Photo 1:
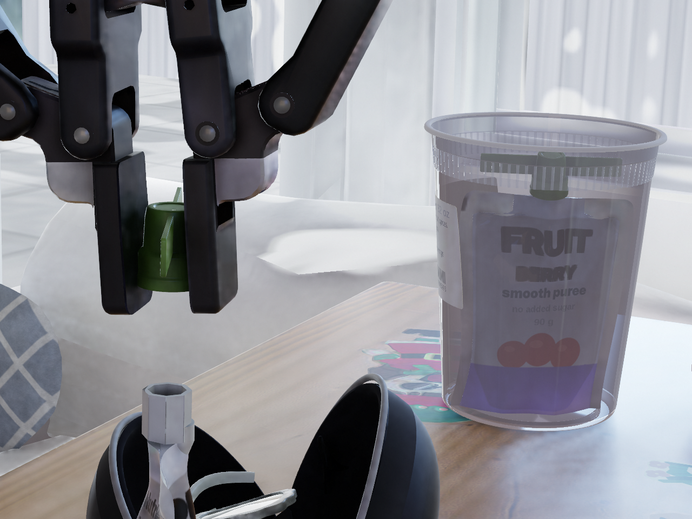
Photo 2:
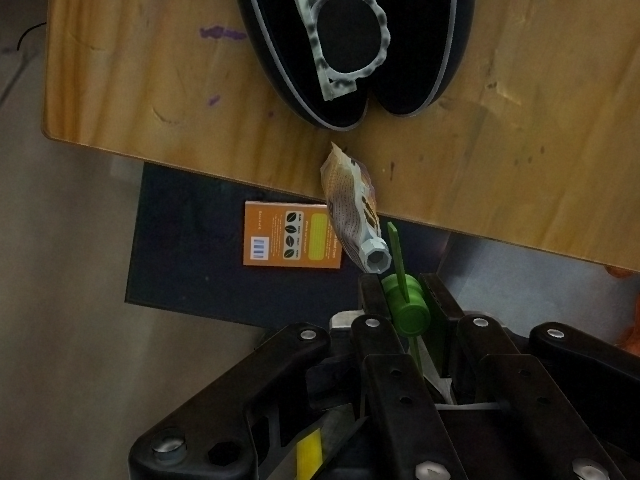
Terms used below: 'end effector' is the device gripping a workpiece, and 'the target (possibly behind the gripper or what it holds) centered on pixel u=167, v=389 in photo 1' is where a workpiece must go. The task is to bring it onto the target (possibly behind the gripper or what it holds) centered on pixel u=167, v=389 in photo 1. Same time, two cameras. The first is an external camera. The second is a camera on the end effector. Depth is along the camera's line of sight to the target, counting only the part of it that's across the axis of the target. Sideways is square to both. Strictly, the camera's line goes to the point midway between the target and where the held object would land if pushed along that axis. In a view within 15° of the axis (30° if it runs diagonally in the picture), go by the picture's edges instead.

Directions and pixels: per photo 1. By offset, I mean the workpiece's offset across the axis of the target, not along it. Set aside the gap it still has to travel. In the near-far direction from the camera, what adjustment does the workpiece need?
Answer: Move it farther from the camera.
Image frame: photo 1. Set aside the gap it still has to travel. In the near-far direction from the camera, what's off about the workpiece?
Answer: It's too near the camera.
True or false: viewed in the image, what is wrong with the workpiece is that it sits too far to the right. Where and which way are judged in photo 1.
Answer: True
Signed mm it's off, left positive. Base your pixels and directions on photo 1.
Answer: -0.8 mm
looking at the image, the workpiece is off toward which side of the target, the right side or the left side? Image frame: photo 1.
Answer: the right side
